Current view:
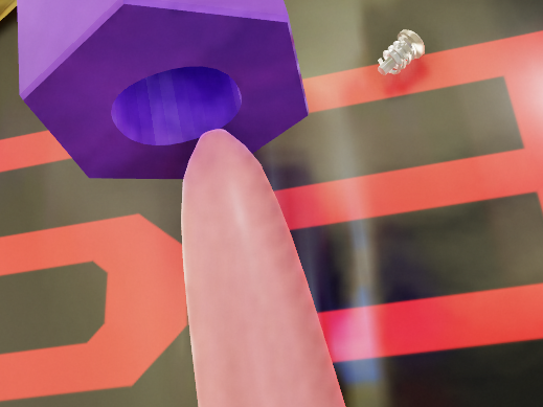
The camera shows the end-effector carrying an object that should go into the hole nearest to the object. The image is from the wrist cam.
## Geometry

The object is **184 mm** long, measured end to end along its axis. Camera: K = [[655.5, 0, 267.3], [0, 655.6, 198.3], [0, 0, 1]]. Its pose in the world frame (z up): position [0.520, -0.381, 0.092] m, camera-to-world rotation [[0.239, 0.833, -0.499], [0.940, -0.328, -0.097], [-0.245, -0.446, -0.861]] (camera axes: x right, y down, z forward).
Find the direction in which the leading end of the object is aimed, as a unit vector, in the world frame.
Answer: [-0.99, 0.05, 0.10]
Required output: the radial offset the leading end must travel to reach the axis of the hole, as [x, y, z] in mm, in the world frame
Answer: [-0.1, -3.2, -1.2]
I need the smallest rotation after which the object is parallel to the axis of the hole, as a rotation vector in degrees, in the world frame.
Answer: [0, -6, 1]
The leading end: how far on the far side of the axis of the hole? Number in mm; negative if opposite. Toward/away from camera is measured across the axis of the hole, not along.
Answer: -2
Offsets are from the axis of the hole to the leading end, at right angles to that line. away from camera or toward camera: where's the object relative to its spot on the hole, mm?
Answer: toward camera, 2 mm
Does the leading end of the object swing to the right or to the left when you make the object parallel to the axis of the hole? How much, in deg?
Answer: 0°
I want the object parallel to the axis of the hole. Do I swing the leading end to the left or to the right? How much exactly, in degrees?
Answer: 0°
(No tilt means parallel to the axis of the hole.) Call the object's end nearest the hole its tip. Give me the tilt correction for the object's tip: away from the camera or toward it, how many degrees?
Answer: Away from the camera, 6°
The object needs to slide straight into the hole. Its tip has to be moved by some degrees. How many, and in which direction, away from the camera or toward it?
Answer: 6 degrees, away from the camera.
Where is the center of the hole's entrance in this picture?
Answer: (177, 108)
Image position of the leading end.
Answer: (214, 136)
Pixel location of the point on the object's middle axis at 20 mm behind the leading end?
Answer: (260, 355)
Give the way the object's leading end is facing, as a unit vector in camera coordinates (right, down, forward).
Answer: [-0.21, -0.89, 0.41]
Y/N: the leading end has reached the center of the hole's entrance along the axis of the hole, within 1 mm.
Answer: No
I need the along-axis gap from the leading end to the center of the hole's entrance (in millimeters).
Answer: 5 mm
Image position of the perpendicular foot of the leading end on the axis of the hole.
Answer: (185, 154)
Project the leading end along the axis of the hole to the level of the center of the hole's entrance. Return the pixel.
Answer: (204, 90)
